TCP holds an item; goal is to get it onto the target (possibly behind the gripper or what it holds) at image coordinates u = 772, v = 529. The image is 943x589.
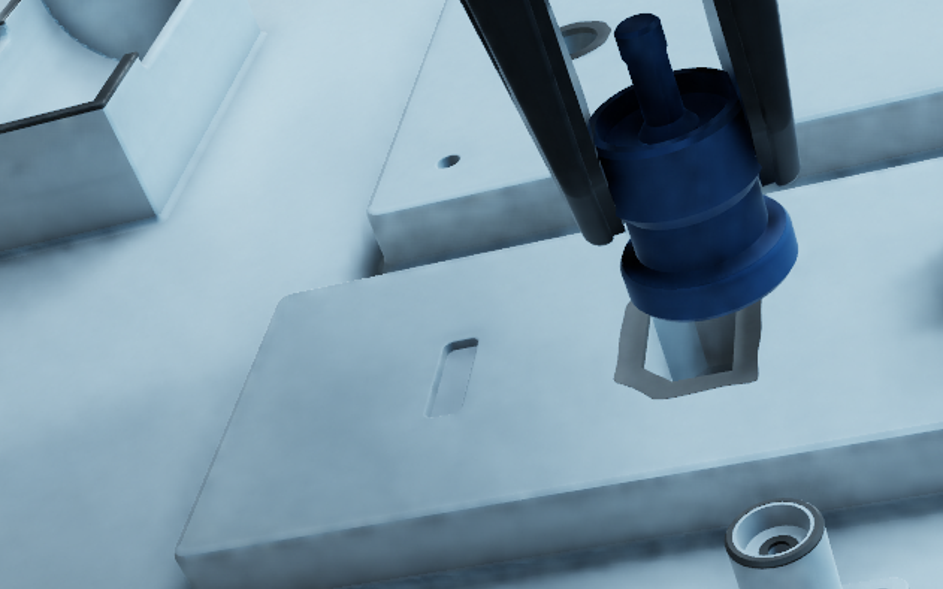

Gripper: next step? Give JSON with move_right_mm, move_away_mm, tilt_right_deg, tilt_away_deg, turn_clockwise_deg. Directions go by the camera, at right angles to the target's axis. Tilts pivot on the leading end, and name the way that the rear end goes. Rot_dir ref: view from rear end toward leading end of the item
{"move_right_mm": -1.3, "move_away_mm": -6.1, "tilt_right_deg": 1, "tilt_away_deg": 0, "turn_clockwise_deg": 0}
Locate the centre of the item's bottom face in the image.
[713, 272]
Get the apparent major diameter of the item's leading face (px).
176
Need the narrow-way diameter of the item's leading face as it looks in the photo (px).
90
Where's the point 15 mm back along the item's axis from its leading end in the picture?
[661, 104]
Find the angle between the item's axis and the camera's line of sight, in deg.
59.0
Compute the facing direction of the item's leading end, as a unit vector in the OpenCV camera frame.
[0.31, 0.75, 0.58]
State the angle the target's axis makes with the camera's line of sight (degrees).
50.7
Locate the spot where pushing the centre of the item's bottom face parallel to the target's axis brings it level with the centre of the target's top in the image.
[775, 481]
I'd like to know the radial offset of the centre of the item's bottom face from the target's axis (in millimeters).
6
